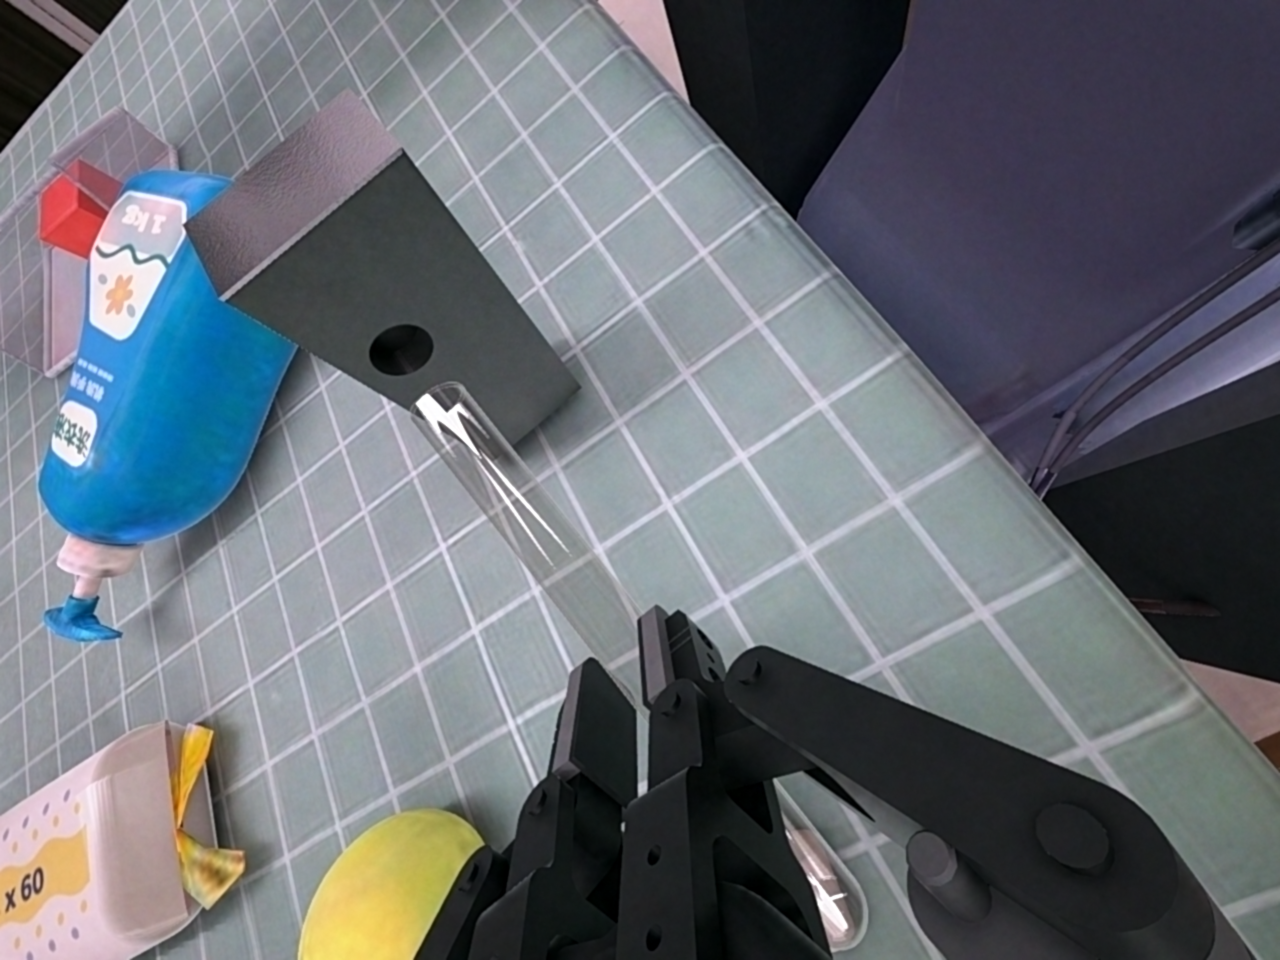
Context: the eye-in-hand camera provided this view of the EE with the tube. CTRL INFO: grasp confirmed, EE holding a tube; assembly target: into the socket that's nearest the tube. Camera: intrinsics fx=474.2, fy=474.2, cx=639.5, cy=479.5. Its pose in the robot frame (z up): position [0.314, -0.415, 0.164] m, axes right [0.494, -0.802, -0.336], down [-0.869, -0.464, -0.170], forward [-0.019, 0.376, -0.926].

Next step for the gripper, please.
Tilt the tube's tail end 4° left and 14° closer to the camera, pivoting on its leading end. Shift the tube 3.5 mm closer to the camera. Then push it straight in.
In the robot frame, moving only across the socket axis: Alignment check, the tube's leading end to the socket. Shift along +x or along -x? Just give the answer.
+x
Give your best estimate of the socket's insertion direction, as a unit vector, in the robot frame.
[0.32, 0.95, 0.00]
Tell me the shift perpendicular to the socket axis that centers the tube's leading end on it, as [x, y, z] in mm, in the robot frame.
[1.4, -0.5, 3.1]
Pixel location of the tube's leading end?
(437,402)
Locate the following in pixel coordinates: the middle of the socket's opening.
(402,351)
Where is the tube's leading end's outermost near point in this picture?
(428,389)
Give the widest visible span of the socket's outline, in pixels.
66 px
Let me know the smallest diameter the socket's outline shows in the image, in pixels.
50 px
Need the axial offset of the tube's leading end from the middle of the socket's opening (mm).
22.5 mm
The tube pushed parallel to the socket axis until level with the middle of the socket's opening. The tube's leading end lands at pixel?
(407,358)
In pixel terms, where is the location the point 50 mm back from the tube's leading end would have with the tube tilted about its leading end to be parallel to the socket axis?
(516,519)
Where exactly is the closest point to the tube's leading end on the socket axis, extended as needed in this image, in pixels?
(432,395)
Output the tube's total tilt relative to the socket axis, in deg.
15°
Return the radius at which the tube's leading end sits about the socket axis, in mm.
3.5 mm
